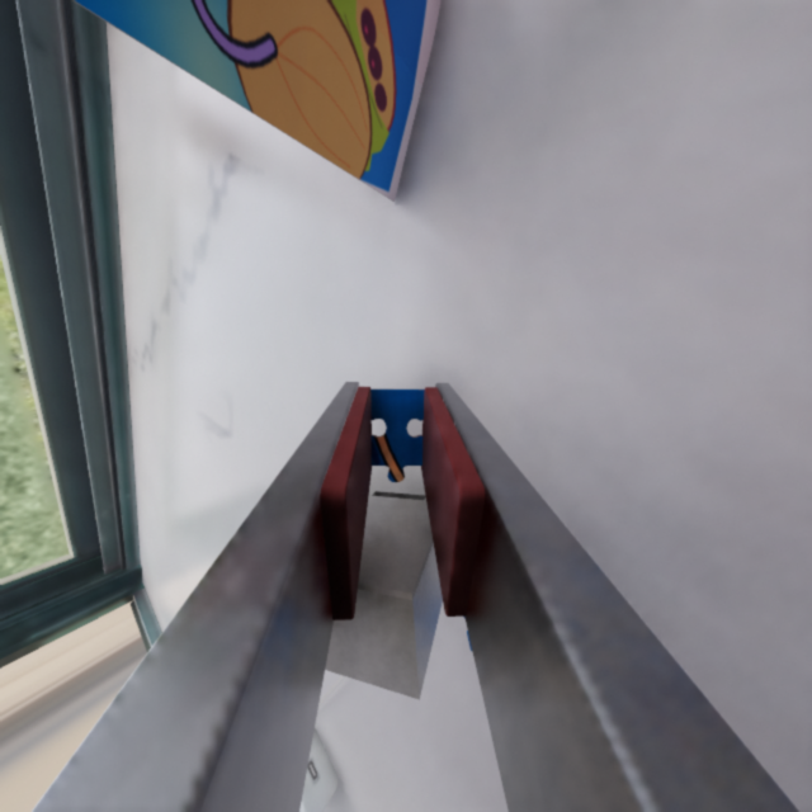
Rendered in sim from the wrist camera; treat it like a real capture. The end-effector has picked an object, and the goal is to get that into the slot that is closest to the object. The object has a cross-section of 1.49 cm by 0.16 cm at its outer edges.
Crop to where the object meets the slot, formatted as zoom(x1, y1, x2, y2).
zoom(280, 330, 520, 570)
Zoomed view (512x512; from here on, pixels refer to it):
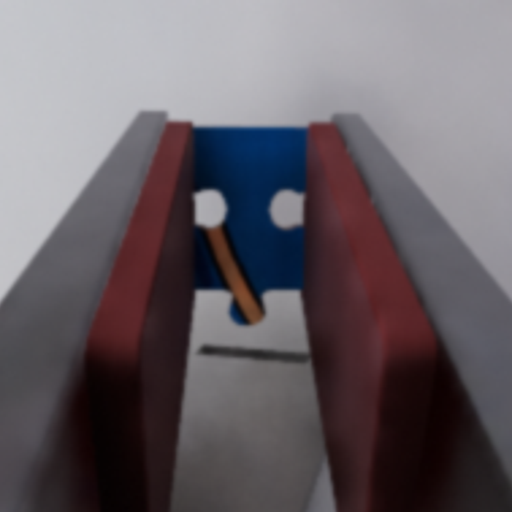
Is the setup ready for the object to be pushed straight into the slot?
No. Swing the object's back end 4° left, pivoting on its leading end. Twist it 21° clockwise, as seen from its back end. Shift the object 7 mm away from the camera. Then push it straight in.
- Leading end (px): (246, 323)
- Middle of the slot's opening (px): (252, 353)
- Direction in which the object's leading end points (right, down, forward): [-0.01, 0.99, 0.12]
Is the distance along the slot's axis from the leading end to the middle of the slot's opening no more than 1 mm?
No
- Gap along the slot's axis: 7 mm
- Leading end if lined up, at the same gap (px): (249, 303)
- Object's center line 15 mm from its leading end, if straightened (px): (238, 206)
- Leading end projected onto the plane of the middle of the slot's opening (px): (250, 377)
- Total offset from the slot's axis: 7 mm
